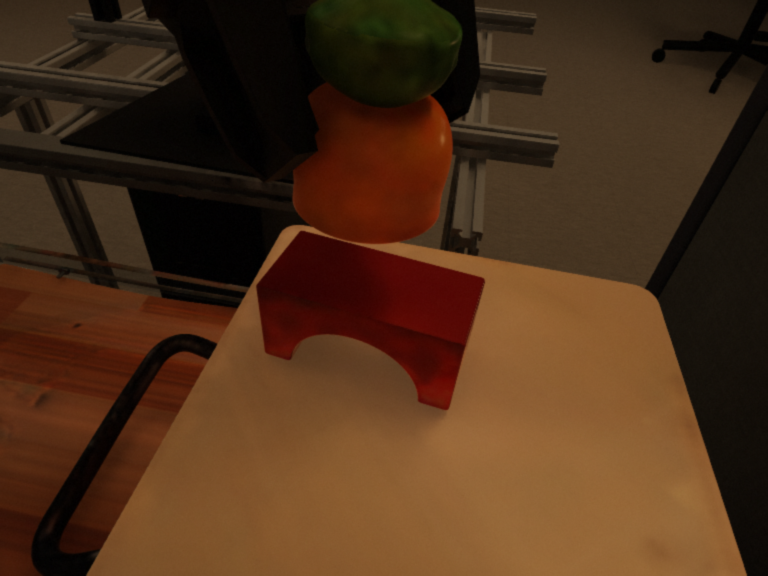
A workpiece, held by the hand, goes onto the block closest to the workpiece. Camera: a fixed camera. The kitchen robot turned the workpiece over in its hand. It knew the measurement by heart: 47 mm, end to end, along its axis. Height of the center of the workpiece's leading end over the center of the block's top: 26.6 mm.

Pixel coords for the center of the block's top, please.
(373, 280)
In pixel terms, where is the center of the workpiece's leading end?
(366, 202)
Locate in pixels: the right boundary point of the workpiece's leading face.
(439, 209)
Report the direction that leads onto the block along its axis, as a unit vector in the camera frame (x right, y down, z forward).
[-0.06, 0.74, 0.67]
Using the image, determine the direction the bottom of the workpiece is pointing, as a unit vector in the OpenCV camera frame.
[-0.11, 0.75, 0.65]
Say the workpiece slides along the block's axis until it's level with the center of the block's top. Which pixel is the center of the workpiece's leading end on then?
(363, 281)
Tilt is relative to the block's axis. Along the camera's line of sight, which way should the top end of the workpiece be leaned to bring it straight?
Toward the camera
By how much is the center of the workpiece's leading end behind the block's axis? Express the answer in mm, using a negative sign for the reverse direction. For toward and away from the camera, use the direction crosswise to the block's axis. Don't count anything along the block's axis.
0
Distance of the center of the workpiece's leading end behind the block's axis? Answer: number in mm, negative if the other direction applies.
0
